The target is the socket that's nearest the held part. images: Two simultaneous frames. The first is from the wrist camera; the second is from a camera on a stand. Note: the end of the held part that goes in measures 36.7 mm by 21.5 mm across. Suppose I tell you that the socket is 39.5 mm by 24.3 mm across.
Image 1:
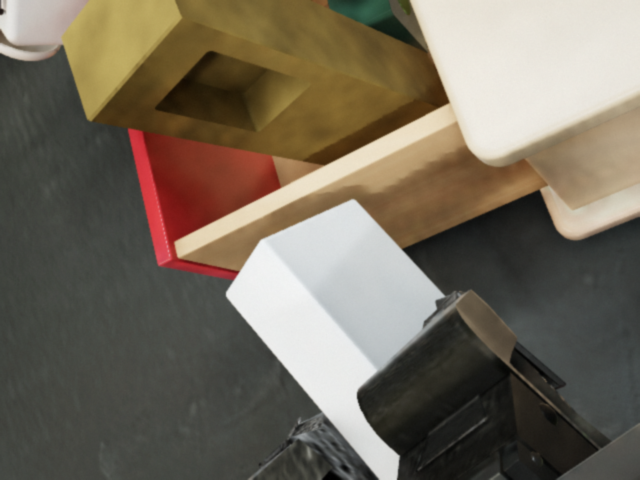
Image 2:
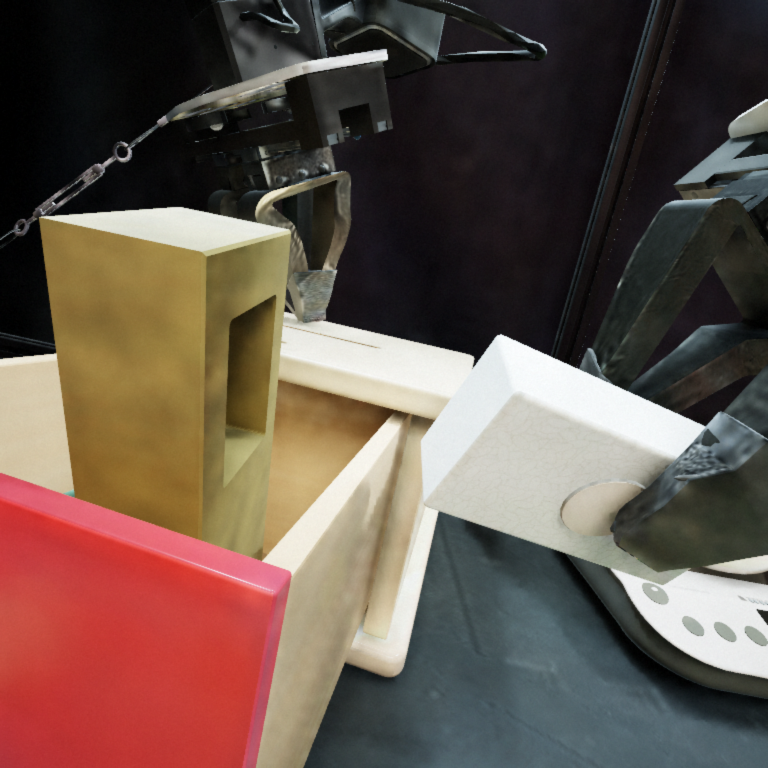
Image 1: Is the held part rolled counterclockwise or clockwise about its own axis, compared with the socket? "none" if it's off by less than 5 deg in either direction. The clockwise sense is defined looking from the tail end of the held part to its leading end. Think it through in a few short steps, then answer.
Across its leading end, its midline runs from (272, 270) to (310, 215)
Matched to the socket, that would run from (267, 272) to (315, 214)
So it's rolled about 11° counterclockwise
Answer: counterclockwise
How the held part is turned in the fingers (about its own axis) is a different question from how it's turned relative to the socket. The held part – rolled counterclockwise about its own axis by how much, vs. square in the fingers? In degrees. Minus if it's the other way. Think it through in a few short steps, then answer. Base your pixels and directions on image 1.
Across its leading end, its midline runs from (272, 270) to (310, 215)
Square in the fingers, that would run from (265, 273) to (318, 213)
So it's rolled about 18° counterclockwise
Answer: 18
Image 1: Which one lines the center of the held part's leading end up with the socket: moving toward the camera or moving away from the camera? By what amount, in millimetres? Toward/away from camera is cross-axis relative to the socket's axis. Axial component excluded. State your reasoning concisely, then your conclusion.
Image 1: leading end at (291, 244), socket at (236, 95)
Image 2: leading end at (459, 420), socket at (250, 389)
Let g be the gap along the axis, d the offset away from image 1's camera, and s the offset to the right in image 1
s ≈ -1.5 mm
In image 1 it looks 38.0 mm out along the axis: 0.84 g + 0.54 d = 38.0
In image 2 it looks -3.6 mm across the axis (down is positive): 0.99 d + 0.14 s = -3.6
Solving: g = 47.4 mm, d = -3.4 mm
Answer: away, 3.4 mm
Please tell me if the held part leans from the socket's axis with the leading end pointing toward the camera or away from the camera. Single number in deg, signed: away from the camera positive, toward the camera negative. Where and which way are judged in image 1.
-5
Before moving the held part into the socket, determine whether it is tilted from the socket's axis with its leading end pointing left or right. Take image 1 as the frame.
left
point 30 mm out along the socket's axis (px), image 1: (274, 187)
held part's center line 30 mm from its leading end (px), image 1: (372, 335)
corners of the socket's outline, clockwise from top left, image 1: (208, 49), (313, 83), (258, 132), (153, 109)
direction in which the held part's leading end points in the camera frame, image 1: [-0.65, -0.72, 0.24]
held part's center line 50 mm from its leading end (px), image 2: (636, 489)
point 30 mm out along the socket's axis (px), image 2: (378, 418)
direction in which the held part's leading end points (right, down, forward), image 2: [-0.91, -0.36, -0.23]
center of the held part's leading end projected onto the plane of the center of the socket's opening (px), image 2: (253, 373)
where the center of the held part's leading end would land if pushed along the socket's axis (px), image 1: (228, 91)
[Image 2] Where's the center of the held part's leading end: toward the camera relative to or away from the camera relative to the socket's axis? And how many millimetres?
toward, 0.9 mm
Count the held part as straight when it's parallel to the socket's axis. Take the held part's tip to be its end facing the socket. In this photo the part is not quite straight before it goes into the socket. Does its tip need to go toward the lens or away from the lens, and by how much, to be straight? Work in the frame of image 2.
Away from the lens, 18°
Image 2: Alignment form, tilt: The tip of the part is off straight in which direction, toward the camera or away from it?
The tip is off straight by 18° toward the camera.
